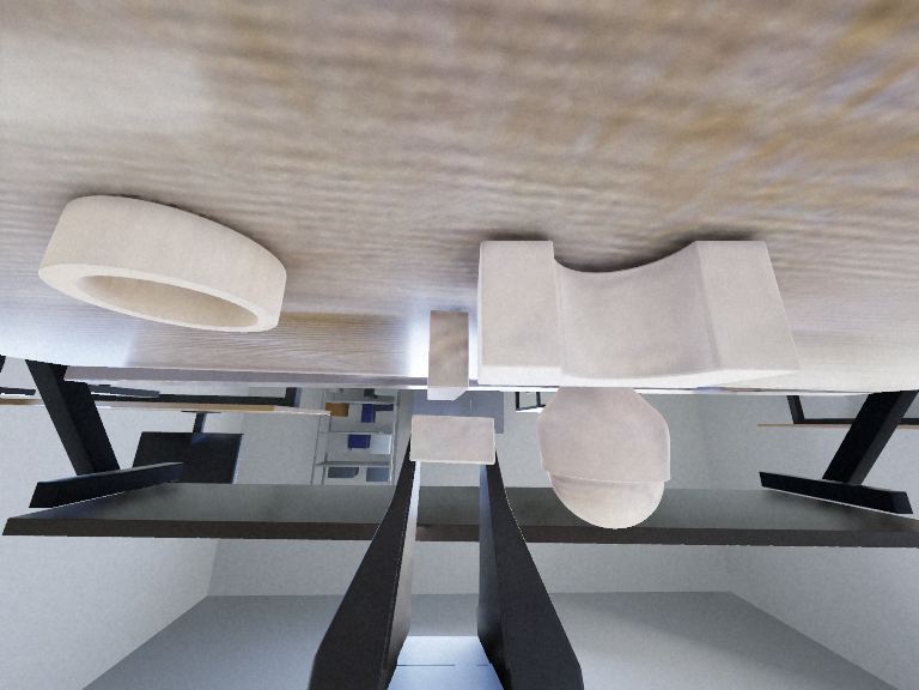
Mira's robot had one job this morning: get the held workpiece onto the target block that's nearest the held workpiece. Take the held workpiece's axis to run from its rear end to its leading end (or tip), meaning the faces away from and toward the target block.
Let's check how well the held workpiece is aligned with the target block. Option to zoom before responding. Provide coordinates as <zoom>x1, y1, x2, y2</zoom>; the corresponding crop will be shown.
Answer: <zoom>380, 350, 530, 500</zoom>
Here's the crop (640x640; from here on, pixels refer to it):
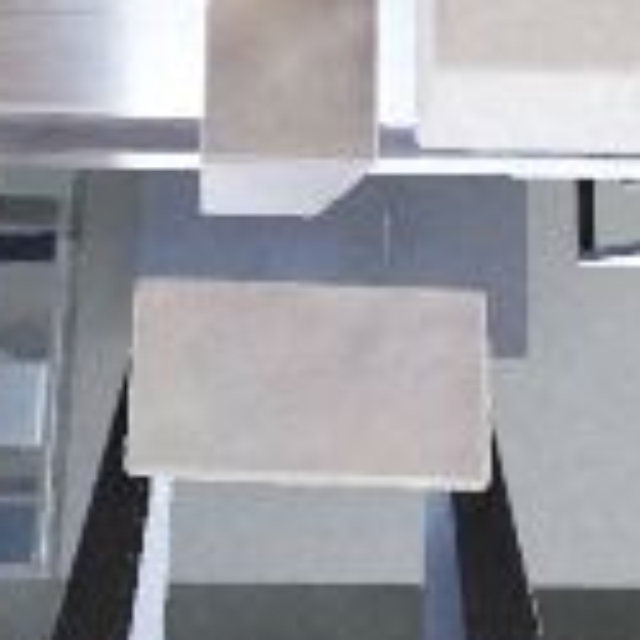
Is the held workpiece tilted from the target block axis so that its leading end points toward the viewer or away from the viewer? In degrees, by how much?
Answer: Away, 4°
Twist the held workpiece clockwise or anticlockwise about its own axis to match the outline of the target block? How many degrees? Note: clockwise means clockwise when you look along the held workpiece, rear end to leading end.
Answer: Clockwise, 4°
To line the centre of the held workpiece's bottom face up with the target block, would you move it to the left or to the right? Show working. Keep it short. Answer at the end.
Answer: Leading end at (303, 308), target block at (270, 195)
Gap along the axis ≈ 11.4 mm
Pushed straight on, it lands at (306, 196)
Its miss has a component of 36.0 px to the right
Scale that way ≈ 9.49 px/mm
Offset = 36.0 / 9.49 = 3.8 mm
So: Left
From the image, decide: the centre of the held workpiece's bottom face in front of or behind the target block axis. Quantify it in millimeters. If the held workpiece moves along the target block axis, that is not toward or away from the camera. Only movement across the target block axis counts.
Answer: Hard to tell from this view: somewhere between 7.0 mm in front and 19.0 mm behind. A closer look or another angle would help.
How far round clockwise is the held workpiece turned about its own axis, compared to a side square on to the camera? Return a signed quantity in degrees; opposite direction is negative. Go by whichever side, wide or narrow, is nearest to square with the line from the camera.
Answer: 1
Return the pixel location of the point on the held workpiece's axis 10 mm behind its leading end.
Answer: (299, 410)
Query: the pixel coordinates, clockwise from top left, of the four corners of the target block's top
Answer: (194, 160), (382, 167), (319, 217), (197, 213)
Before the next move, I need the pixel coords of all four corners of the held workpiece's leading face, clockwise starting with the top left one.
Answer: (127, 275), (487, 290), (415, 328), (185, 319)
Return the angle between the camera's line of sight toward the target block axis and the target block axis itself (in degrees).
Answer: 85°
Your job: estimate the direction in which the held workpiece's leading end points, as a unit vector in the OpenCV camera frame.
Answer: [0.04, -0.95, 0.31]
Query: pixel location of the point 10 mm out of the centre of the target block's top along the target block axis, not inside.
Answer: (267, 292)
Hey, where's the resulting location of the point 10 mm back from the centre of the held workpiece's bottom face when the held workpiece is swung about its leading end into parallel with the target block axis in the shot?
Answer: (300, 409)
